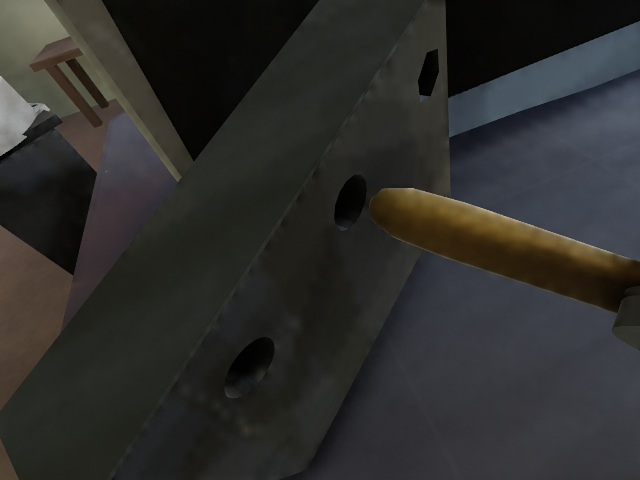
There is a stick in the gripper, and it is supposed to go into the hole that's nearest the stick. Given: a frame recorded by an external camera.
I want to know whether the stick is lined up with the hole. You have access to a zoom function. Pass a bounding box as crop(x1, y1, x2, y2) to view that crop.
crop(280, 50, 600, 370)
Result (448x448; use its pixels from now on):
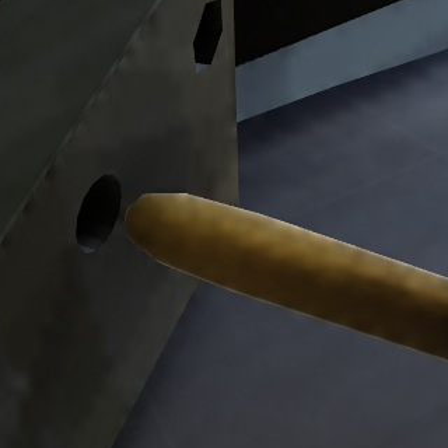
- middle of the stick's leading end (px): [129, 214]
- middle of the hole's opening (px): [99, 214]
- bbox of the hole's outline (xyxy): [75, 174, 121, 252]
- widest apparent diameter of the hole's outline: 82 px
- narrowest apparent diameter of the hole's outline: 38 px
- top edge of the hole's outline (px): [113, 174]
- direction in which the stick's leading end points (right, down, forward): [-0.78, -0.35, 0.52]
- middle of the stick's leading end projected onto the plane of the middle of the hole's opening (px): [98, 204]
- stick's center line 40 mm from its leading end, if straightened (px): [369, 293]
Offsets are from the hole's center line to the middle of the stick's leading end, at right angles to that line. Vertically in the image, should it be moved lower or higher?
Lower
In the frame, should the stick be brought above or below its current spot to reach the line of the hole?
Below
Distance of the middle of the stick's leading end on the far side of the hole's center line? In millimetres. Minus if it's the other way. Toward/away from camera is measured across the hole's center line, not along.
-2.0
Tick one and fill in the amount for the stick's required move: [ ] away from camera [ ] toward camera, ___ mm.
Away from camera, 2.0 mm
